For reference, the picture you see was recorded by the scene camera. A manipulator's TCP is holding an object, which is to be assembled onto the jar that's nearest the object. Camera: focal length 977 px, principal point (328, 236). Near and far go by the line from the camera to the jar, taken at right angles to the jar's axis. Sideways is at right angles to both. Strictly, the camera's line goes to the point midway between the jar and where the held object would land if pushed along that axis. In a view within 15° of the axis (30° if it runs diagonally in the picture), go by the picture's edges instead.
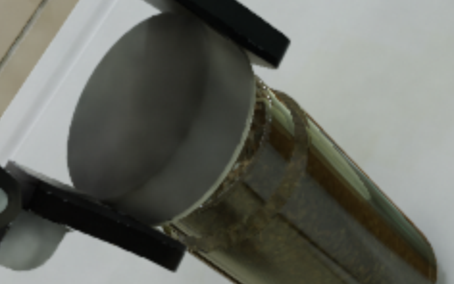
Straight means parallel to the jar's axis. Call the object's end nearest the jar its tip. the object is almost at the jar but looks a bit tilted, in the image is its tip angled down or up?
its tip is angled up.
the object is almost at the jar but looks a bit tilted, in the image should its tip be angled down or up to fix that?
its tip should be angled down.
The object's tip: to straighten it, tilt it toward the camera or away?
Away, by 5°.
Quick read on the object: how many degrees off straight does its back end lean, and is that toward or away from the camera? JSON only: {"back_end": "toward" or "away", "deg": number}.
{"back_end": "away", "deg": 5}
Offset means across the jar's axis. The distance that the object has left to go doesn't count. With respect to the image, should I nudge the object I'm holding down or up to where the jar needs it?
up
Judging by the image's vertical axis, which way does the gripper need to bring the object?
Up
